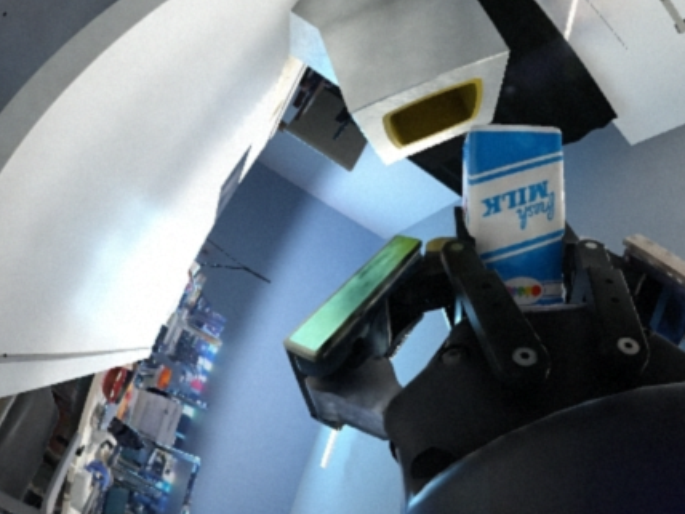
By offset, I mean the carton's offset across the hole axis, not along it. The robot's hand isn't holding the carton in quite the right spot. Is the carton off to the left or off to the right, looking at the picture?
It's off to the right.
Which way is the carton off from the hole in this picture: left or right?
right
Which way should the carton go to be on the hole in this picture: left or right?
left
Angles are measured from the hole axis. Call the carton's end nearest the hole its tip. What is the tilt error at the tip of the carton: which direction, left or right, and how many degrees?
Right, 24°
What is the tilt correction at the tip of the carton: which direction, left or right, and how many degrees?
Left, 24°
